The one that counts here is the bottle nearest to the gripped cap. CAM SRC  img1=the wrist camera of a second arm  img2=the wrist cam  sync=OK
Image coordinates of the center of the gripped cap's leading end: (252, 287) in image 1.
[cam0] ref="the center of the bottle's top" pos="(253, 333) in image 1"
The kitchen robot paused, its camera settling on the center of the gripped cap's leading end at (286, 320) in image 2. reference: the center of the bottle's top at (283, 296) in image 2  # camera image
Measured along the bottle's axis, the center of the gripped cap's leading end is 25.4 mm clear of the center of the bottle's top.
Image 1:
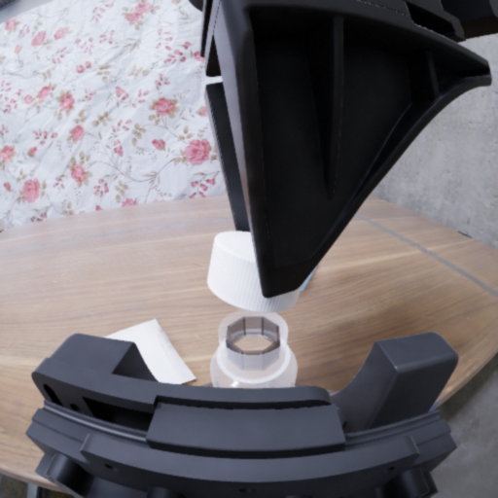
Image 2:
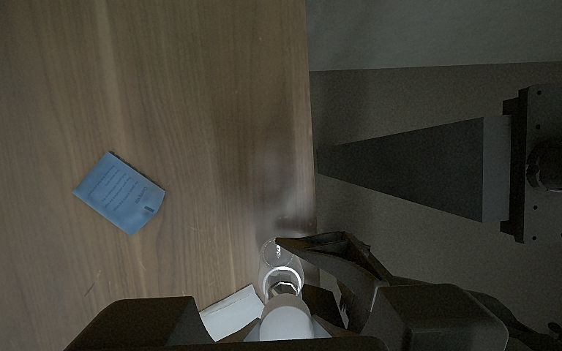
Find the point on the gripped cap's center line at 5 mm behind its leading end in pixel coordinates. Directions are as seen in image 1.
(255, 276)
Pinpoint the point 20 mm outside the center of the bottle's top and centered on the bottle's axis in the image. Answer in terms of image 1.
(252, 298)
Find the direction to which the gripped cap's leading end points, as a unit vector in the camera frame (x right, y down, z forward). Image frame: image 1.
[-0.21, 0.93, 0.30]
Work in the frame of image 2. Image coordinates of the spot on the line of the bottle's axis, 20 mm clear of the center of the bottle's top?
(285, 314)
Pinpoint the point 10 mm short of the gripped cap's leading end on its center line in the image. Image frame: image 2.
(286, 329)
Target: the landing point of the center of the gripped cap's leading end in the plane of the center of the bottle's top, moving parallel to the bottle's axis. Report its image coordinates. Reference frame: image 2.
(283, 296)
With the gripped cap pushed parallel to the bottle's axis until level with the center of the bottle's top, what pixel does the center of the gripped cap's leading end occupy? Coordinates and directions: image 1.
(253, 333)
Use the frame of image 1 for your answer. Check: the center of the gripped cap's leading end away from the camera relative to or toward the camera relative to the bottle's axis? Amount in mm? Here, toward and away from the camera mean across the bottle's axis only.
0 mm
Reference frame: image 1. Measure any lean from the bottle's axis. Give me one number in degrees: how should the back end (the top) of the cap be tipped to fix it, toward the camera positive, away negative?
+6.1°
